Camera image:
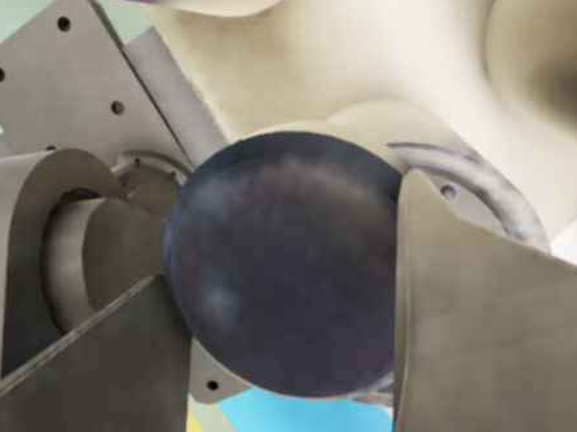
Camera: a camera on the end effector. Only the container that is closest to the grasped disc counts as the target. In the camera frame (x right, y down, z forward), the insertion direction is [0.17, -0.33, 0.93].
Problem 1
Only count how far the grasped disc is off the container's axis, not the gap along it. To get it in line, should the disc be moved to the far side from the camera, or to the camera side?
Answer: To the far side from the camera, 13.8 mm.
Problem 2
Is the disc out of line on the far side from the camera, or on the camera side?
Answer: On the camera side, 13.8 mm.
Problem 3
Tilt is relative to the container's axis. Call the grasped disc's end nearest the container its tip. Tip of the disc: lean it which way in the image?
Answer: Left
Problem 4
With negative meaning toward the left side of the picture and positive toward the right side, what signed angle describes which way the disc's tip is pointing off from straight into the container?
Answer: +6.3°
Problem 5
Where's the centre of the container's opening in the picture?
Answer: (395, 289)
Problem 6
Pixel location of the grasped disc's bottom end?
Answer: (309, 252)
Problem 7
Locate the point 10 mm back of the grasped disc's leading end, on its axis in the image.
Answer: (299, 269)
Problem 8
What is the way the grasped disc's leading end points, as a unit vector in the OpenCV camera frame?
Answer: [0.27, -0.31, 0.91]
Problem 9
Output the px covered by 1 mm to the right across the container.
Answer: 4.2
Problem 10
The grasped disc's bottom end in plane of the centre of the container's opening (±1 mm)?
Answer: No
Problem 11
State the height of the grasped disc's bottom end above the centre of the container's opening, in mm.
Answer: 9.9 mm
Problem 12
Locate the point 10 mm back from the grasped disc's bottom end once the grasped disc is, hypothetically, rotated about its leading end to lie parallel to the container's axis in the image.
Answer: (304, 270)
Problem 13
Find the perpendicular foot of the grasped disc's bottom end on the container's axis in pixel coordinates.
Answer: (398, 309)
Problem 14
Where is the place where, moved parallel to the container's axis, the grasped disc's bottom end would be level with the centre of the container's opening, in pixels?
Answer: (312, 236)
